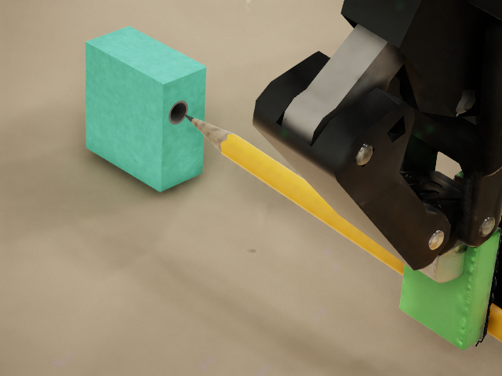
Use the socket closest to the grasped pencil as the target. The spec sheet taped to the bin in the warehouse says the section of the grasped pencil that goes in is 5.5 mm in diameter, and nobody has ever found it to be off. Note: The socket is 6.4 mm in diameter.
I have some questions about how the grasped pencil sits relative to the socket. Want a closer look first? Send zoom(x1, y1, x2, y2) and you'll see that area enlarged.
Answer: zoom(140, 70, 250, 180)
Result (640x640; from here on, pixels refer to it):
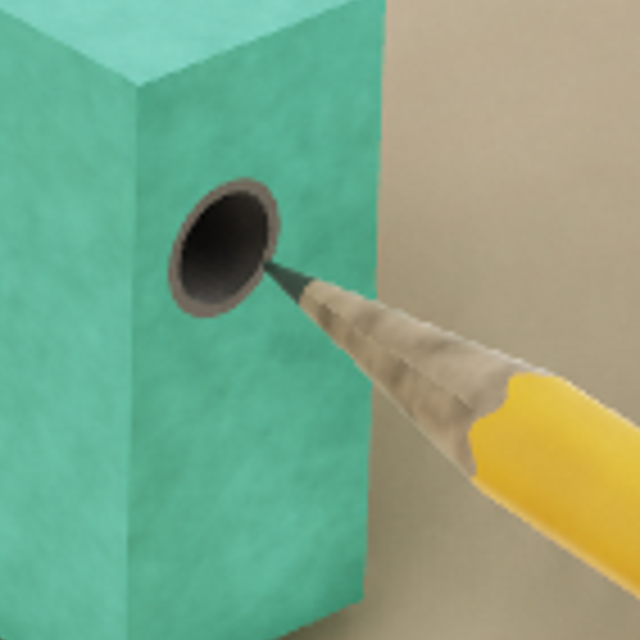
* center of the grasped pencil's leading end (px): [265, 263]
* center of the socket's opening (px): [224, 248]
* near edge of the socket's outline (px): [189, 229]
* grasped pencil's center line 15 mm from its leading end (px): [456, 391]
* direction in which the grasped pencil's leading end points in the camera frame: [-0.67, -0.46, 0.58]
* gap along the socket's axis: 3 mm
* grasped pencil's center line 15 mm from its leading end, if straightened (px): [464, 374]
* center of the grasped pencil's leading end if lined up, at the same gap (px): [262, 269]
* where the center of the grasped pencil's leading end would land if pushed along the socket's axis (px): [227, 242]
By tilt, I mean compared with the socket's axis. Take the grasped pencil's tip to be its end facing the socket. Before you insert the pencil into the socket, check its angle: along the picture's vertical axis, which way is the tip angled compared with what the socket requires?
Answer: Up
